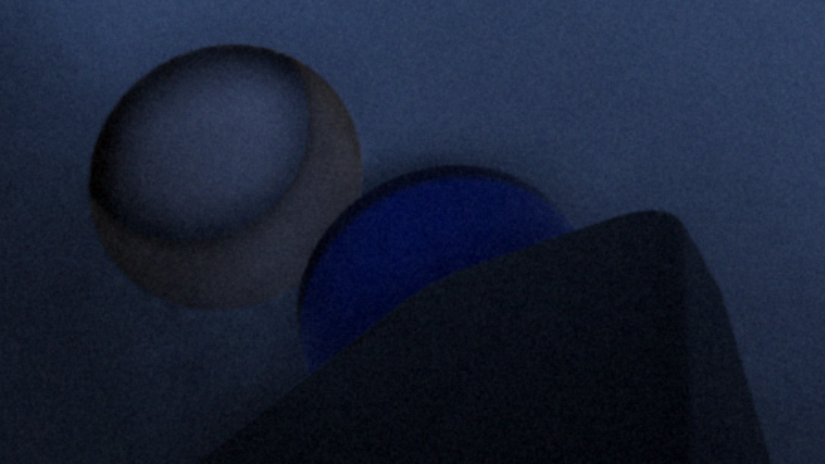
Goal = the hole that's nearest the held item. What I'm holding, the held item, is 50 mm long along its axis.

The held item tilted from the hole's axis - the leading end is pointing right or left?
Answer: right
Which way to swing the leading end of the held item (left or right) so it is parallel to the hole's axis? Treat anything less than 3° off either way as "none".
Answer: left
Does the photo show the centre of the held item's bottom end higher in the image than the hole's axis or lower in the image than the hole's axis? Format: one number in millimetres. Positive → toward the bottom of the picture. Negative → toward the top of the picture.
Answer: 3.5
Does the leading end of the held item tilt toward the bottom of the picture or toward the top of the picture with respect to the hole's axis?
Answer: up
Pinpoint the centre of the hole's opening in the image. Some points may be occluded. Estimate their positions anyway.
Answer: [229, 181]
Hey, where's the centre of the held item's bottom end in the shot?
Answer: [443, 302]
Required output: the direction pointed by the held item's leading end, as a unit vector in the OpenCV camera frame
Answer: [-0.17, -0.30, 0.94]
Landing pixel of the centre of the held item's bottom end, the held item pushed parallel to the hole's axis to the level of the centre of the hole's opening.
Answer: [369, 222]
